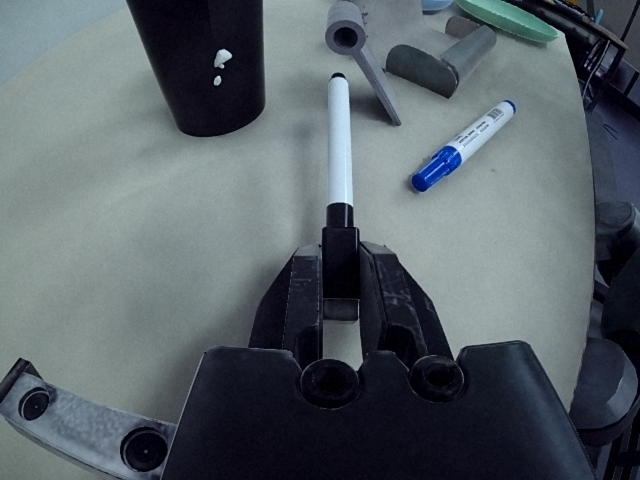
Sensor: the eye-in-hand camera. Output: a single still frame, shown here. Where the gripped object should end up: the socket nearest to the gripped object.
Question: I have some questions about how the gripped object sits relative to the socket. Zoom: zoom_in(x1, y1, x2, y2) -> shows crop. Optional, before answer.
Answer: zoom_in(250, 10, 400, 160)
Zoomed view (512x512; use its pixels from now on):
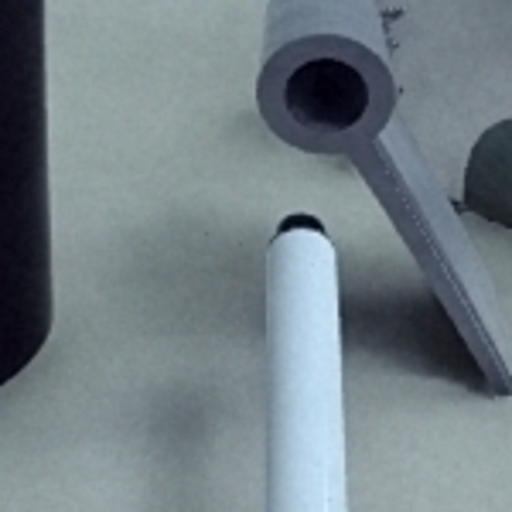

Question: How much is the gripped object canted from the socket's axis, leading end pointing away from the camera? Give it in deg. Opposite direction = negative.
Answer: -11

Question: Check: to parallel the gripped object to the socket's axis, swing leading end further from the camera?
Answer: yes

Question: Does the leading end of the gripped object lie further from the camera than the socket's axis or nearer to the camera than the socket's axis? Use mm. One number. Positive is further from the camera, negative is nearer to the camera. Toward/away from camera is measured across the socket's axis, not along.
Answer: 15

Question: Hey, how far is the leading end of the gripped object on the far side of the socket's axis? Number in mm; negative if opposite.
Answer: 15

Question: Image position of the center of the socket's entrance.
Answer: (326,96)

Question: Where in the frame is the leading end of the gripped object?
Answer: (300,231)

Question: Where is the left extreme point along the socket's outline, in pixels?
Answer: (284,96)

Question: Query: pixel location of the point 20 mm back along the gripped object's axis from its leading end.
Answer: (302,325)

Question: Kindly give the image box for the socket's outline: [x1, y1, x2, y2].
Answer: [284, 58, 368, 132]

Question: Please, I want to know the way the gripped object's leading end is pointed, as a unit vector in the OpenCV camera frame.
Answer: [0.02, -0.93, 0.37]

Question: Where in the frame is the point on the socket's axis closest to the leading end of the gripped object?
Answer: (328,133)

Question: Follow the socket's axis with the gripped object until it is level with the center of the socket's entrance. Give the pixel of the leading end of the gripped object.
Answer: (301,187)
